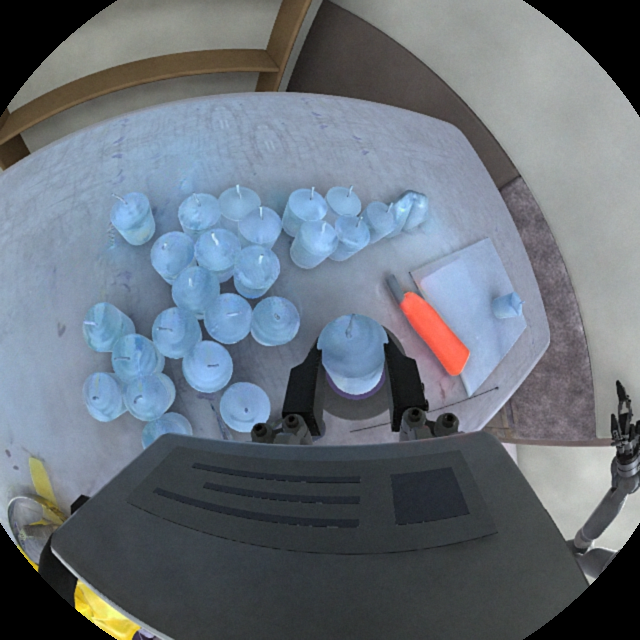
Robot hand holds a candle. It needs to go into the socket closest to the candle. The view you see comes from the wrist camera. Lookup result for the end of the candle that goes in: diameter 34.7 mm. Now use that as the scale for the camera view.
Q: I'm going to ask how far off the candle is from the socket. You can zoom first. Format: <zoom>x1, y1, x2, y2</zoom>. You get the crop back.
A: <zoom>290, 290, 430, 430</zoom>
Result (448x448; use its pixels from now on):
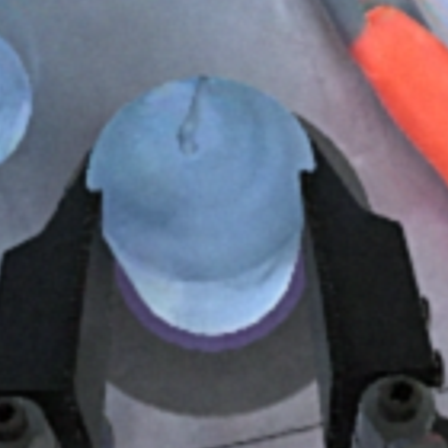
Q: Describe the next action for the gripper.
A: Swing the candle's back end 14 degrees down in the image, pivoting on its leading end. Shift the candle 0.05 cm left and 0.26 cm up in the image. Then push it straight in.
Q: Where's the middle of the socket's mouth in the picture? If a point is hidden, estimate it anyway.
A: (211, 251)
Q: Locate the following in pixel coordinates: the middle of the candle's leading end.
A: (213, 260)
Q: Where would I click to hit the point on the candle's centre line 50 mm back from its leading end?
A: (195, 142)
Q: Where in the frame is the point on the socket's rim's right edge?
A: (295, 247)
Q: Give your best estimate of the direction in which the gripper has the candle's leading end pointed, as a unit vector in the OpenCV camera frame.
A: [0.18, 0.54, 0.83]
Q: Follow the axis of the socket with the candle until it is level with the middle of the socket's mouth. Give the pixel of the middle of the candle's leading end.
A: (214, 263)
